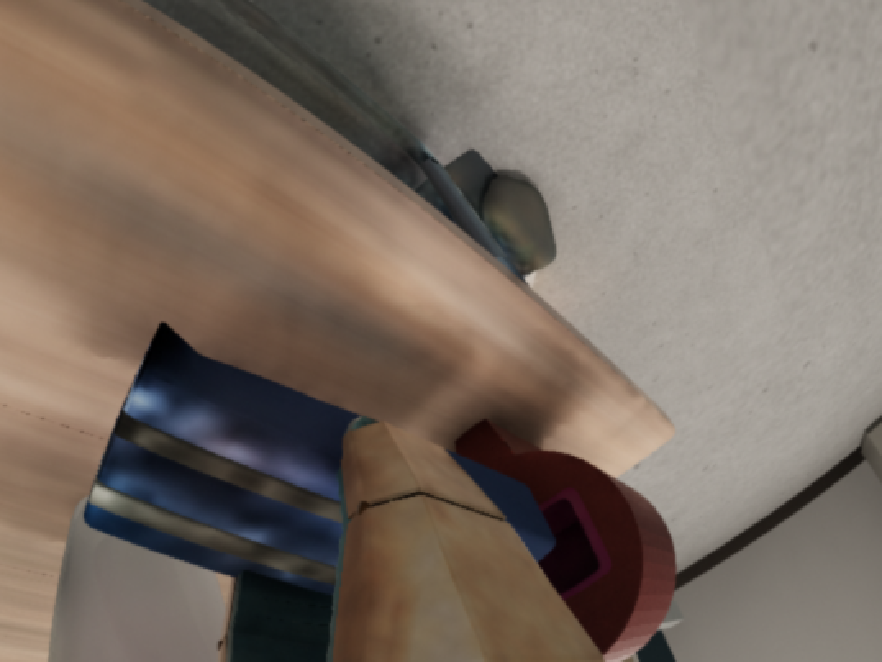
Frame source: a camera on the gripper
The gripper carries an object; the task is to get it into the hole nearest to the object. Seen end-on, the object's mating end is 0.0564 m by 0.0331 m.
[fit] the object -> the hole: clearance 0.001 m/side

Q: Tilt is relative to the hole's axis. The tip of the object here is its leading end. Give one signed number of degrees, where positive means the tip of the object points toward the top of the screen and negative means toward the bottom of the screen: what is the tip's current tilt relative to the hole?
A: -6
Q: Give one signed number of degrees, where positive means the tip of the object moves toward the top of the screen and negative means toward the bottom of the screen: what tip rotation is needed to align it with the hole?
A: 6
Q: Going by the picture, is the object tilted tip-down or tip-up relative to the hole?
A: tip-down
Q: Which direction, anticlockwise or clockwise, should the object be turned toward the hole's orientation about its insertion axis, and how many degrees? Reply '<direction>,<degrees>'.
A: clockwise,9
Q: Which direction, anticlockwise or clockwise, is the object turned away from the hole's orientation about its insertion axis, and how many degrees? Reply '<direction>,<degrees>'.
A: anticlockwise,9
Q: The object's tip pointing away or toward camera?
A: toward
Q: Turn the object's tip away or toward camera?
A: away
